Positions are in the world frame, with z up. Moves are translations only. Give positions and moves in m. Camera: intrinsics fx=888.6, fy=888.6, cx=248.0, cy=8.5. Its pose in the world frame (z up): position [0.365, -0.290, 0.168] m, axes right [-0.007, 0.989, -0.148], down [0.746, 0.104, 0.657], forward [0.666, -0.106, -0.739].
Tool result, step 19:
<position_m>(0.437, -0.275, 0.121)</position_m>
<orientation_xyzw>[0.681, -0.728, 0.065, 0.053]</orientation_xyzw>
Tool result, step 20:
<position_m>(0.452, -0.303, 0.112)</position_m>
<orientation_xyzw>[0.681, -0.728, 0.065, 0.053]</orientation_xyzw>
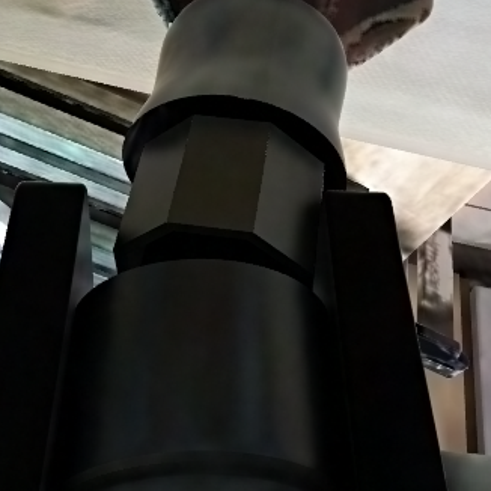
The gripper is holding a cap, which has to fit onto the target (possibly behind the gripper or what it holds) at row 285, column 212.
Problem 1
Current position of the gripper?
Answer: (0.452, -0.303, 0.112)

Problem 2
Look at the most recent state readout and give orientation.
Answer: [0.681, -0.728, 0.065, 0.053]

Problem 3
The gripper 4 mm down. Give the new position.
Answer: (0.452, -0.303, 0.108)

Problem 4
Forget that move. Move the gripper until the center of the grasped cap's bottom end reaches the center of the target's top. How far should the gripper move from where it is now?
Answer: (-0.002, 0.000, -0.004)
